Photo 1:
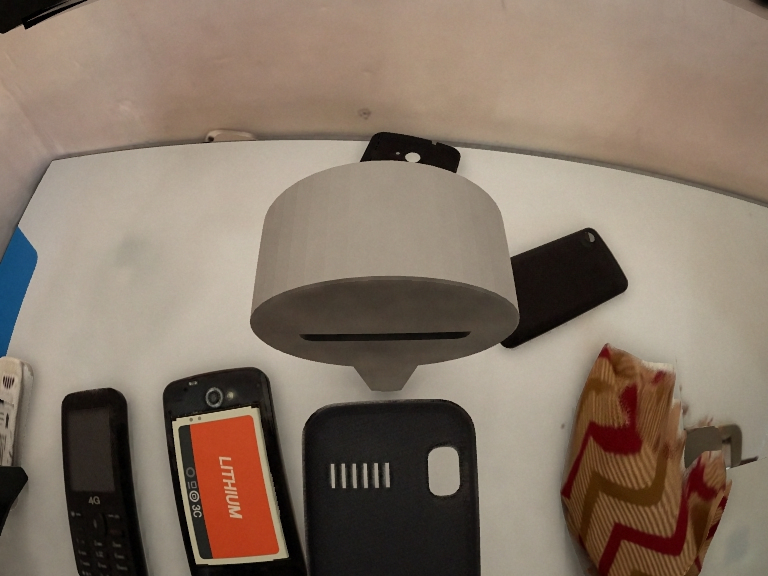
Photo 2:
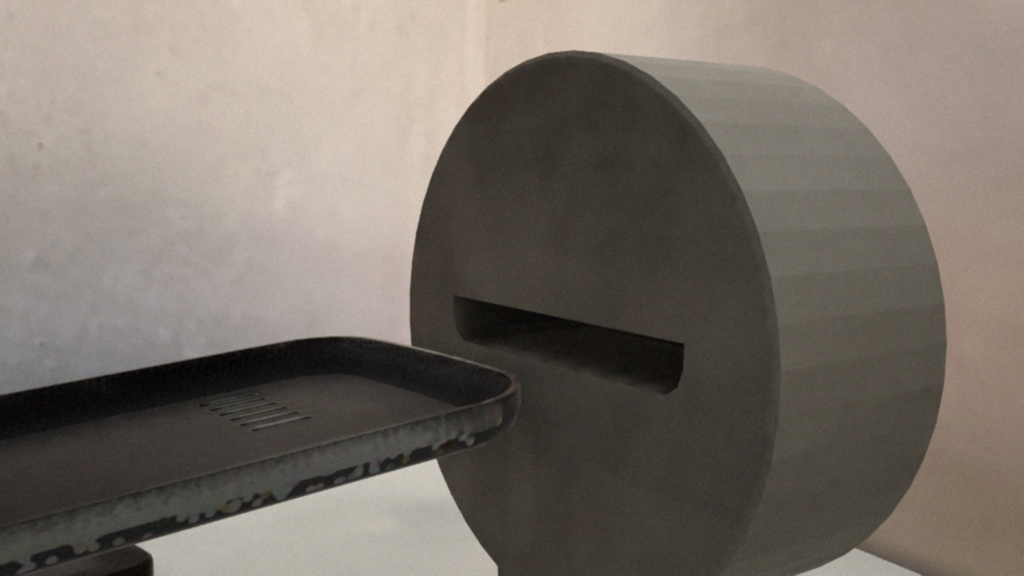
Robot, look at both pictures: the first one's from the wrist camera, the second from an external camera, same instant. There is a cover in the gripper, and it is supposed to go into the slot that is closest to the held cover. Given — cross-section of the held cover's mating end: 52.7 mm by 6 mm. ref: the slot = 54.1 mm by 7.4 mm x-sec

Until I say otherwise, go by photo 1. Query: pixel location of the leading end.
[387, 400]

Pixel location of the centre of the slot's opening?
[385, 337]

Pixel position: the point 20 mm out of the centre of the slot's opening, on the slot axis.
[386, 399]

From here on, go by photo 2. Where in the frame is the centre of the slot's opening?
[552, 340]

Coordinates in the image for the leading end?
[440, 370]

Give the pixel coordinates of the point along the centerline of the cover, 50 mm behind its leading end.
[63, 457]

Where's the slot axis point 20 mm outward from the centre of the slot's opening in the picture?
[438, 354]

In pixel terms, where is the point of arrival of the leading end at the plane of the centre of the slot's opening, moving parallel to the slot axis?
[553, 355]

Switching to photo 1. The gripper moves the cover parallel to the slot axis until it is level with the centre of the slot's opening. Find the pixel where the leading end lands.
[386, 339]

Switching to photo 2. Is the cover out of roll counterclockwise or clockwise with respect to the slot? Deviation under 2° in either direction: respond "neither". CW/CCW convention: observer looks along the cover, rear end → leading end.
neither

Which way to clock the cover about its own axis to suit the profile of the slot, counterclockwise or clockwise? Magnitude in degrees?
clockwise, 1°

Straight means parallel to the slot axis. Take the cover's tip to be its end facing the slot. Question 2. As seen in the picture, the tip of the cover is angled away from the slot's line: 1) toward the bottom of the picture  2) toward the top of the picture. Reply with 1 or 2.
2

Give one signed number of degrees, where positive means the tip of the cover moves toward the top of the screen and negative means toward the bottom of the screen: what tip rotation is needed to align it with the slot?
-5

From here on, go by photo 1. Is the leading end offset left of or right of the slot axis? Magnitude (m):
right, 0.0004 m
